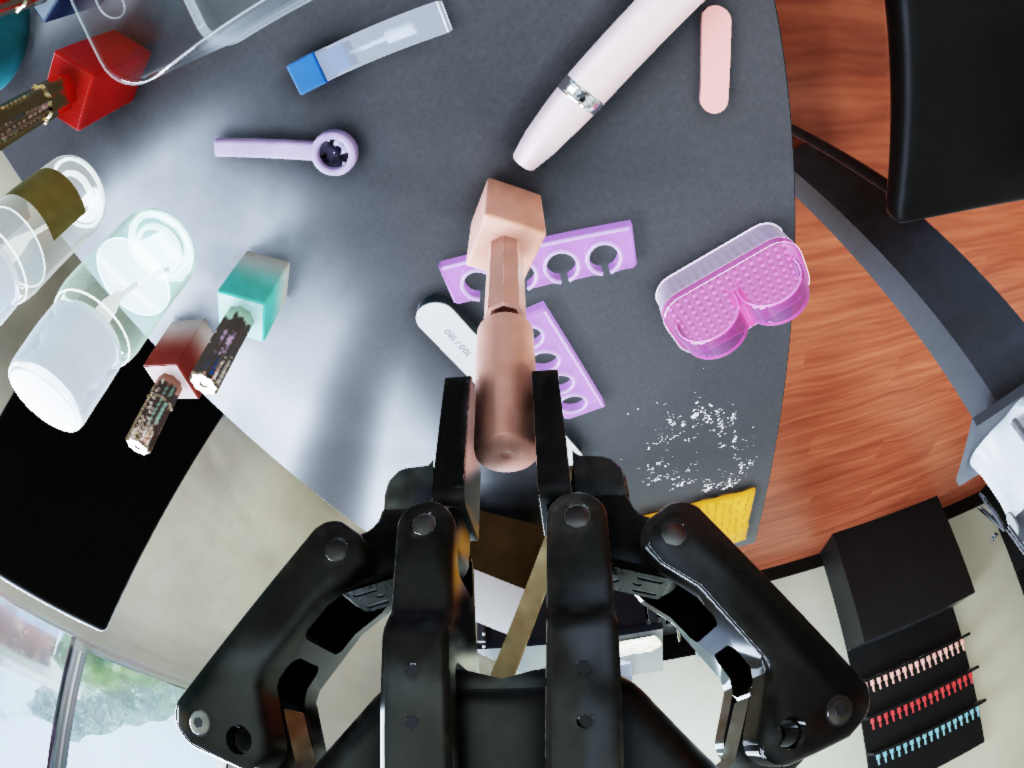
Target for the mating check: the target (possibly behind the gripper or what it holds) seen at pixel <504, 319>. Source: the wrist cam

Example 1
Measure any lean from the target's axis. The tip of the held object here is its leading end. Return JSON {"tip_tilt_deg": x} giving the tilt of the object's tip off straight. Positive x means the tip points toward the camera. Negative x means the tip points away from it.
{"tip_tilt_deg": -1.6}

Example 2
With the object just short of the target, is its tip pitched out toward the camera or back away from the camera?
Back away from the camera

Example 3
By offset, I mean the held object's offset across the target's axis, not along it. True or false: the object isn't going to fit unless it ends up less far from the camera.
True

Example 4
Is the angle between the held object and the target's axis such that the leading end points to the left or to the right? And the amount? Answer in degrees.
Left, 0.6°
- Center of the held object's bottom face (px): (505, 334)
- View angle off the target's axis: 39.1°
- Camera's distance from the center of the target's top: 15.3 cm
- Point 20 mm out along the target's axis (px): (504, 362)
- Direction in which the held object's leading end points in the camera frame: [-0.02, -0.71, 0.70]
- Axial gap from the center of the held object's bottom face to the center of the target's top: 4.8 mm
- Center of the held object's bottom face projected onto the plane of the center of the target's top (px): (505, 324)
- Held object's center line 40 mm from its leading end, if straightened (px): (505, 435)
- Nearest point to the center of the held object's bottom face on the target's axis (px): (504, 328)
